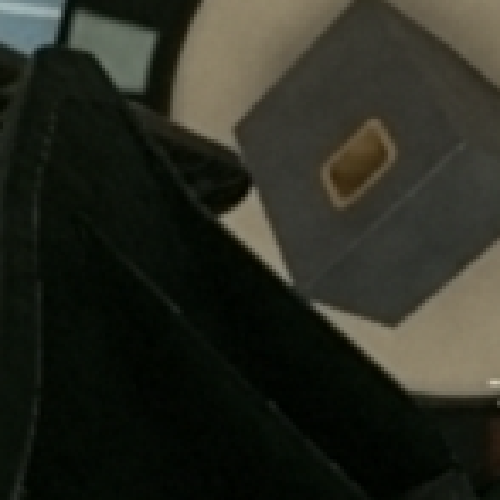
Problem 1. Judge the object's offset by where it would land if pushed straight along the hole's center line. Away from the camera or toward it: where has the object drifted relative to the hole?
Toward it
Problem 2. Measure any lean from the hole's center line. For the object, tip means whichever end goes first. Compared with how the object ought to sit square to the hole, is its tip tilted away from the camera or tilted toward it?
Away from the camera
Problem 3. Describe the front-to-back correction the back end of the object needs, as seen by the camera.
Leaning away from the camera
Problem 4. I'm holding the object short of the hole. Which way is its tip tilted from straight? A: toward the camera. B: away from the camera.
B
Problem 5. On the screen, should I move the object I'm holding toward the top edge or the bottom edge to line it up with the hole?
top
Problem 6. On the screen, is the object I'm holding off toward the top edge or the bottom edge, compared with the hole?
bottom
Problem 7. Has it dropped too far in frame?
Yes
